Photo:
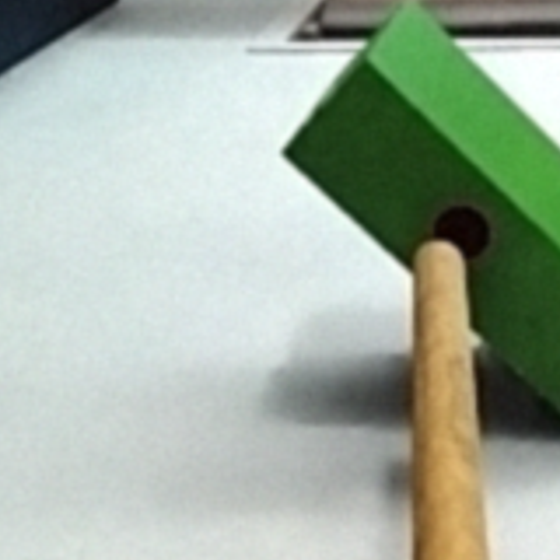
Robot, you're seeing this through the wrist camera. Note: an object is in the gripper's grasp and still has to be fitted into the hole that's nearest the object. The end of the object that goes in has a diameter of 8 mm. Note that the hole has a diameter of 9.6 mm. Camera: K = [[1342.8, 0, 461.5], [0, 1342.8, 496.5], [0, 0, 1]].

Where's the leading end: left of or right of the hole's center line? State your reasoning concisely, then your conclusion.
Leading end at (438, 262), hole at (461, 233)
Gap along the axis ≈ 13.9 mm
Pushed straight in, it lands at (447, 232)
Its miss has a component of 14.1 px left
Scale that way ≈ 5.99 px/mm
Offset = 14.1 / 5.99 = 2.4 mm
Answer: left
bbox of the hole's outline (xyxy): [433, 205, 490, 260]
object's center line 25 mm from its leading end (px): (440, 324)
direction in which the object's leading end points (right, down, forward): [-0.03, -0.51, 0.86]
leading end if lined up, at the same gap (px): (453, 262)
